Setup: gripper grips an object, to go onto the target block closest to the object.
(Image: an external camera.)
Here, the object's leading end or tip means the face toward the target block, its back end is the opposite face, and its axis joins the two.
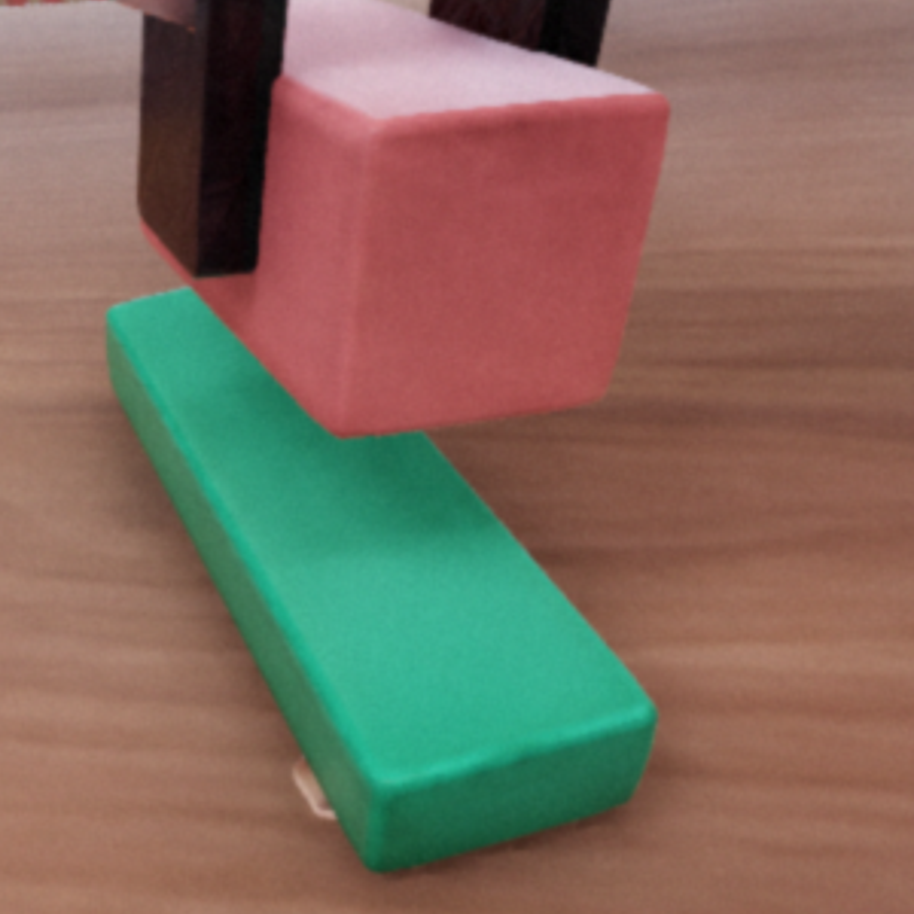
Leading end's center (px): (333, 307)
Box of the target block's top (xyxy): [99, 261, 675, 795]
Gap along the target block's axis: 17.6 mm
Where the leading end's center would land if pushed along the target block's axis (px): (329, 430)
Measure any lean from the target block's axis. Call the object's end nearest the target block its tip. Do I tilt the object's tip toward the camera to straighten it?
No.
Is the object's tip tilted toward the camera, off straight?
Yes.
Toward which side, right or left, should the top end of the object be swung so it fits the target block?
left
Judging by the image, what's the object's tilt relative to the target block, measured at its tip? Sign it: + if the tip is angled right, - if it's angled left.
-4°
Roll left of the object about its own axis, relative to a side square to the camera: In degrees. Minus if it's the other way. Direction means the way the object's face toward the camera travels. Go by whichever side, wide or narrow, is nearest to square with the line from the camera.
-27
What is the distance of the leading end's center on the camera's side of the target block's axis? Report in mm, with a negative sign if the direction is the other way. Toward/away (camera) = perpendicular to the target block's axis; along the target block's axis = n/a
-5.5
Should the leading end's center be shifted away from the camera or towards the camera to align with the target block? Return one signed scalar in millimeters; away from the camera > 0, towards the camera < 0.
-5.5
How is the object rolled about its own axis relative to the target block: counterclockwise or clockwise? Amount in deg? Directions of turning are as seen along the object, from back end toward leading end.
0 degrees
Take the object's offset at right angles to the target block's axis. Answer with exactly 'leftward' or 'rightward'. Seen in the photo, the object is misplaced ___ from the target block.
rightward
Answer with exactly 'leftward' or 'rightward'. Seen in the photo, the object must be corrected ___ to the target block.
leftward
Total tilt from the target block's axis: 10 degrees
